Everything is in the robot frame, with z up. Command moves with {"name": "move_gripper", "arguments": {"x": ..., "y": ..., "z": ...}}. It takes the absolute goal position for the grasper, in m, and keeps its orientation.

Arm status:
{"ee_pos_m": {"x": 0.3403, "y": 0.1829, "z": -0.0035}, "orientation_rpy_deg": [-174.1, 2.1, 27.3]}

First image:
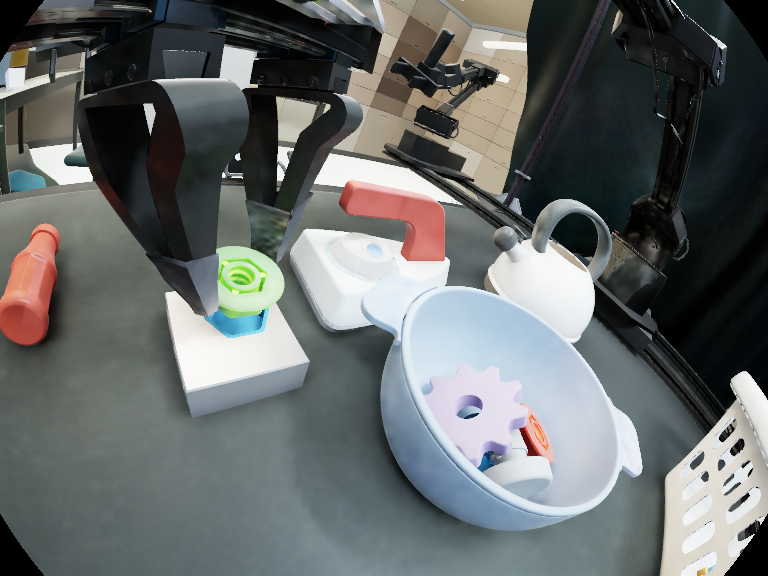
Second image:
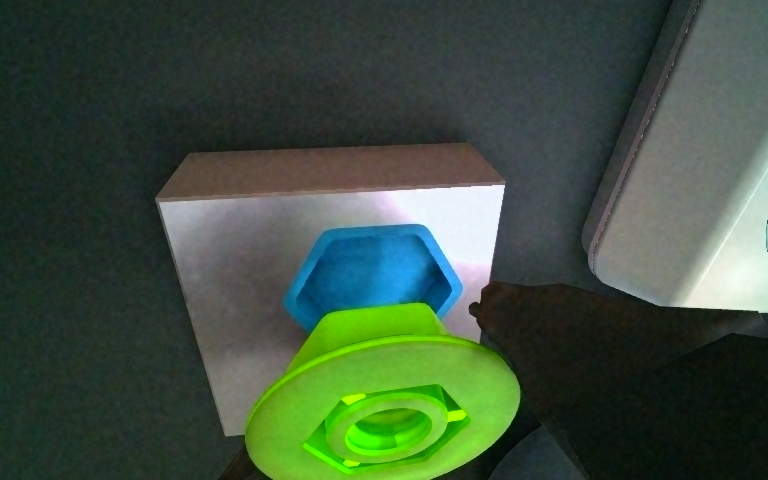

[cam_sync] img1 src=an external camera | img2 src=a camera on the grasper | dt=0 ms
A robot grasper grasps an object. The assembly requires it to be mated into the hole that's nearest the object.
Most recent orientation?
[-174.1, 2.1, 27.3]
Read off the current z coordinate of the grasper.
-0.0035
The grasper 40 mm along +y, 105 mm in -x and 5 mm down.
{"name": "move_gripper", "arguments": {"x": 0.2353, "y": 0.2229, "z": -0.0085}}
